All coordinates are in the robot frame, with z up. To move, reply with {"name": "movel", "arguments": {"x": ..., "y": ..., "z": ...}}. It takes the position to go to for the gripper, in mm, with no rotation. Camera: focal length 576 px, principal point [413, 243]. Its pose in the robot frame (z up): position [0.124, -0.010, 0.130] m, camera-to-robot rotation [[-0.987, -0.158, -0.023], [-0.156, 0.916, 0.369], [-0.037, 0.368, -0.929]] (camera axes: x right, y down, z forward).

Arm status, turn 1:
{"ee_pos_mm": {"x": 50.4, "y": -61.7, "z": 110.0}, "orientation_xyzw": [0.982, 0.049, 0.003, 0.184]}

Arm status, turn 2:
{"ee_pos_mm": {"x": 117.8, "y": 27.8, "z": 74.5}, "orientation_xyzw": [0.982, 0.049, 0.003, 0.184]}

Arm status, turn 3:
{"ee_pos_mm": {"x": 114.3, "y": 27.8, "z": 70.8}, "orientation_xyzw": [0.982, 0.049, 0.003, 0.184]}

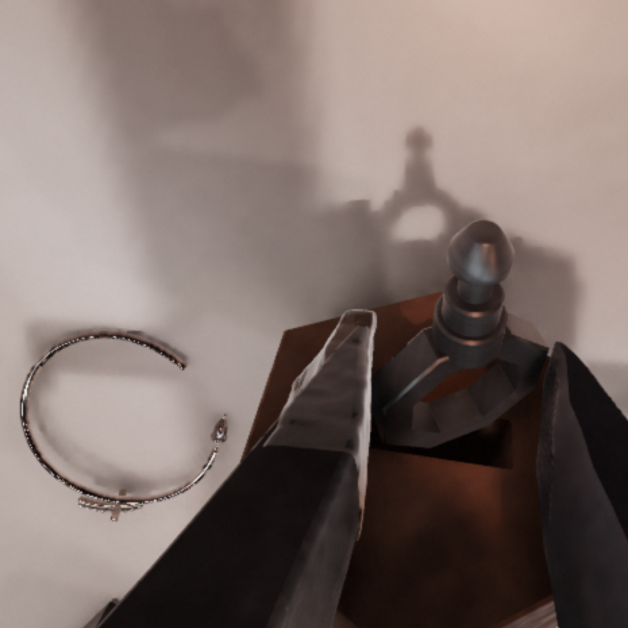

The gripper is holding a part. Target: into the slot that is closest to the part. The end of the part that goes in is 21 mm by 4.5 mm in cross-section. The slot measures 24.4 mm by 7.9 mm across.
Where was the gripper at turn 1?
{"x": 50.4, "y": -61.7, "z": 110.0}
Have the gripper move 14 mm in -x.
{"name": "movel", "arguments": {"x": 100.3, "y": 27.8, "z": 70.8}}
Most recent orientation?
[0.982, 0.049, 0.003, 0.184]
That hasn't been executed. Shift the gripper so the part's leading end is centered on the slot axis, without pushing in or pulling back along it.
{"name": "movel", "arguments": {"x": 116.3, "y": 26.9, "z": 68.2}}
